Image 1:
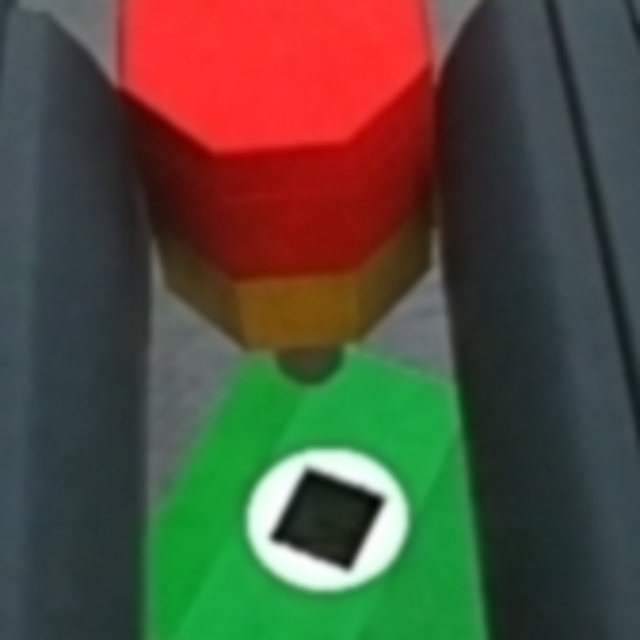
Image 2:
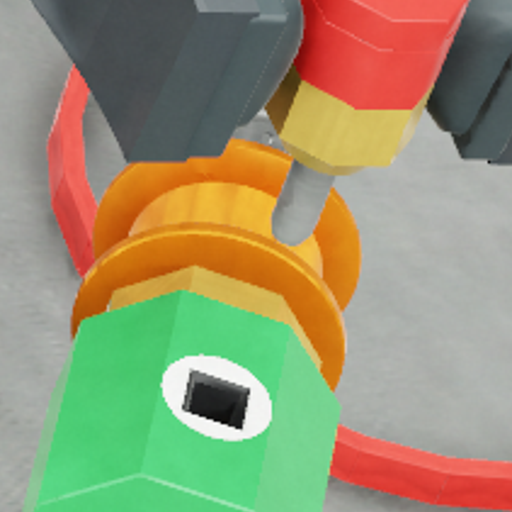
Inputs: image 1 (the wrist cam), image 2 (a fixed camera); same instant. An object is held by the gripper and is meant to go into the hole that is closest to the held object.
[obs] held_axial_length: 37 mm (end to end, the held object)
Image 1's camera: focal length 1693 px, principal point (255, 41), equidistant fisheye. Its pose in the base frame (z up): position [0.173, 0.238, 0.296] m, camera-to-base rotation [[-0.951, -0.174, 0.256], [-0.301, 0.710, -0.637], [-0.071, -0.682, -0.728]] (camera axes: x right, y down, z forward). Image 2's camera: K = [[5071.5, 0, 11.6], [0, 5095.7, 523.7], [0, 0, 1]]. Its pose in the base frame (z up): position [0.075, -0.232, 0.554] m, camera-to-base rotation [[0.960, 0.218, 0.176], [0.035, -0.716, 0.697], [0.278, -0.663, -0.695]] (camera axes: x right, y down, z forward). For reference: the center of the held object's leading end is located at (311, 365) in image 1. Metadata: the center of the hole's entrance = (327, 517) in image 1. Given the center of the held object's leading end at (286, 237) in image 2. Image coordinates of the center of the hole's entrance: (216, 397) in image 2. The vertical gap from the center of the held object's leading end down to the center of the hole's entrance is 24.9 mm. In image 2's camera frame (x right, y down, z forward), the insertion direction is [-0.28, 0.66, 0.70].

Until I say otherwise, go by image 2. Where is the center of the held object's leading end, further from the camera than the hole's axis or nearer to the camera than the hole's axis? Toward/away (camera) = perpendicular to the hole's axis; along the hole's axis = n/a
further
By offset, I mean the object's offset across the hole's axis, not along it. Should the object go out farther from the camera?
No
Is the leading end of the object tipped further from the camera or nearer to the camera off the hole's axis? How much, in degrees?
4 degrees nearer
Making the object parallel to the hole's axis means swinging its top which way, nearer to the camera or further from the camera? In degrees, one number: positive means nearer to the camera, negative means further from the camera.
4
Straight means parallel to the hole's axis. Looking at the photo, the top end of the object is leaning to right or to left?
left
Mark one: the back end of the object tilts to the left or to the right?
left
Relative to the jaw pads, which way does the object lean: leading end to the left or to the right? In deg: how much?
0 degrees
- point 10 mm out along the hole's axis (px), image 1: (323, 459)
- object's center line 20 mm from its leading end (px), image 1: (293, 206)
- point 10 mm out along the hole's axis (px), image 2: (244, 336)
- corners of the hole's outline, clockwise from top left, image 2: (193, 368), (248, 387), (240, 427), (184, 407)
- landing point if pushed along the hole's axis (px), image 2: (217, 392)
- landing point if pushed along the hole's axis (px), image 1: (324, 526)
